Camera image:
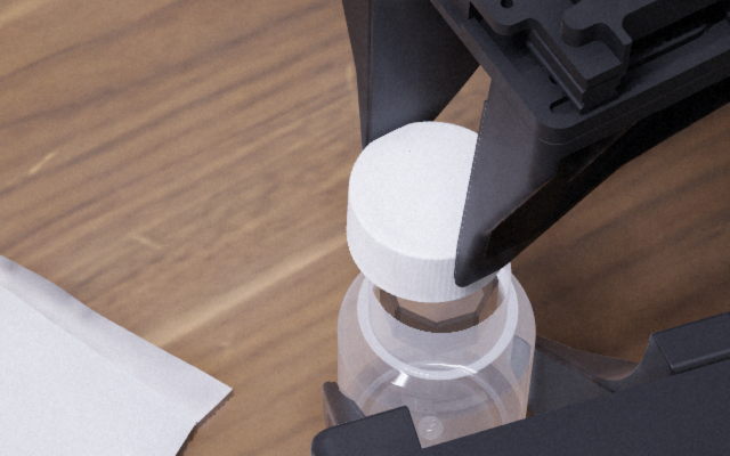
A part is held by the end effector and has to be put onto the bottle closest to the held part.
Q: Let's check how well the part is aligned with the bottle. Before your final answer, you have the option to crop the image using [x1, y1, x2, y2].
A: [240, 90, 550, 400]
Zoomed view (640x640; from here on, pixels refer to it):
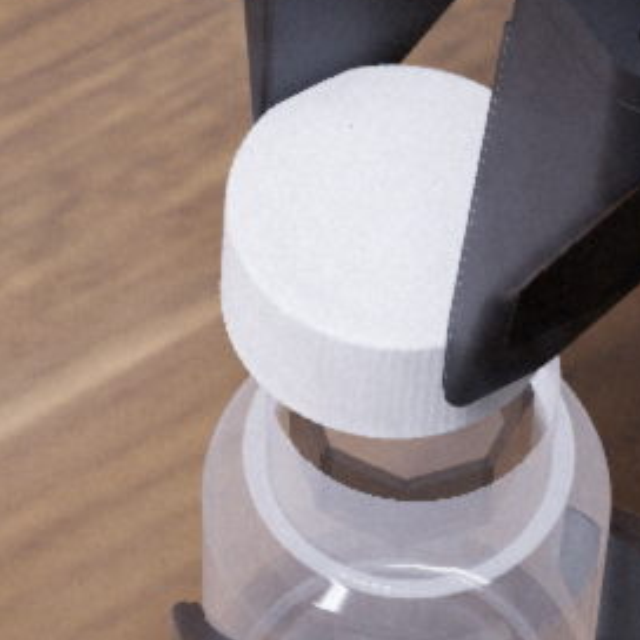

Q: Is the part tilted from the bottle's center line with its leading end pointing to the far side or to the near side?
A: near side

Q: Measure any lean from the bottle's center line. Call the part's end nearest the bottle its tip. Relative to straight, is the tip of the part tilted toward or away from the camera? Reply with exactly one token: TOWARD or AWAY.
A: TOWARD

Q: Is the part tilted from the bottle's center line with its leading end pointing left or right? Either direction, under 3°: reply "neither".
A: neither

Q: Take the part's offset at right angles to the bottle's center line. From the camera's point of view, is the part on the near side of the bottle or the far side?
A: The far side.

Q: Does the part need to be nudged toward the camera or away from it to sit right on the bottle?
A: Toward it

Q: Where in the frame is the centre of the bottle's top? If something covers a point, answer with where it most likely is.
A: [412, 383]

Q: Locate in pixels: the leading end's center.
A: [390, 296]

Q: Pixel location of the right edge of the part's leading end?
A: [561, 307]

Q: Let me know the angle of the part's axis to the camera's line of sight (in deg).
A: 34°

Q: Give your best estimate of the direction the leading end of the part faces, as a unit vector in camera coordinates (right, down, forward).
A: [-0.03, 0.56, 0.83]

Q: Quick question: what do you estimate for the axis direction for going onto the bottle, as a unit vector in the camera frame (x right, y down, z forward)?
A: [-0.01, 0.52, 0.85]

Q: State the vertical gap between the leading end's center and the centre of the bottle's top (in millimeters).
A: 3.5 mm

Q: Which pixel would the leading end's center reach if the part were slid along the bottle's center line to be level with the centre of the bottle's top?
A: [390, 312]

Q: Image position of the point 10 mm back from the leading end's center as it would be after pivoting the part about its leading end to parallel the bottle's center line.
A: [393, 247]

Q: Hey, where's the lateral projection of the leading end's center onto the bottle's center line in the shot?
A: [413, 367]
